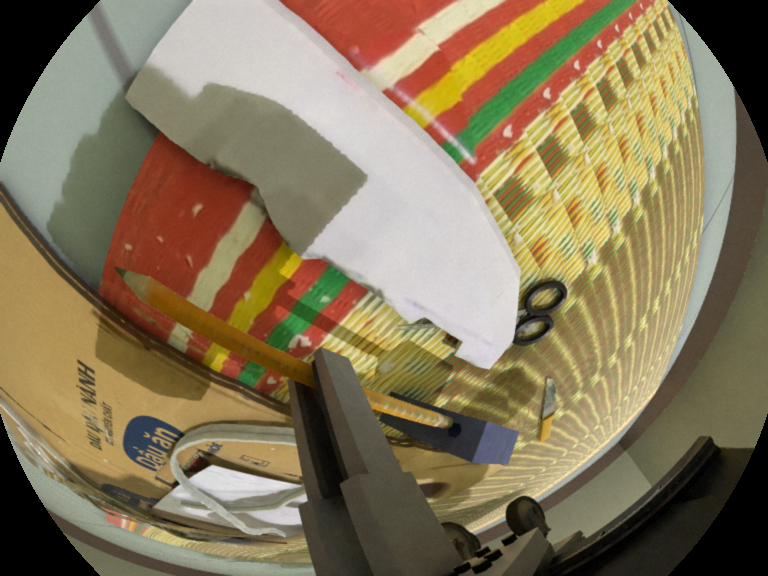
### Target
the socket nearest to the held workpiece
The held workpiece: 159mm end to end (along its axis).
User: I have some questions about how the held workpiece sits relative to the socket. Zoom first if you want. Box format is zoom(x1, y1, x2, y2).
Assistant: zoom(400, 360, 500, 460)
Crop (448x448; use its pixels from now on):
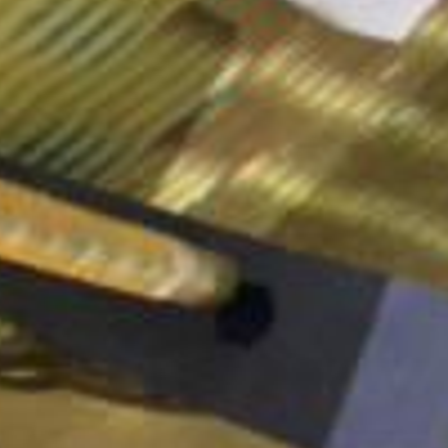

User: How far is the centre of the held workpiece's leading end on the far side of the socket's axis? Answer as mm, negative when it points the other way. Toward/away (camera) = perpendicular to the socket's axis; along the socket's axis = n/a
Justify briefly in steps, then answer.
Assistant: Leading end at (217, 282), socket at (244, 314)
Gap along the axis ≈ 2.7 mm
Pushed straight in, it lands at (228, 286)
Its miss has a component of 23.7 px to the far side
Scale that way ≈ 6.75 px/mm
Offset = 23.7 / 6.75 = 3.5 mm
Answer: +3.5
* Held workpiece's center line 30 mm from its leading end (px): (59, 237)
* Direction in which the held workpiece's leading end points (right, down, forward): [0.70, 0.49, 0.52]
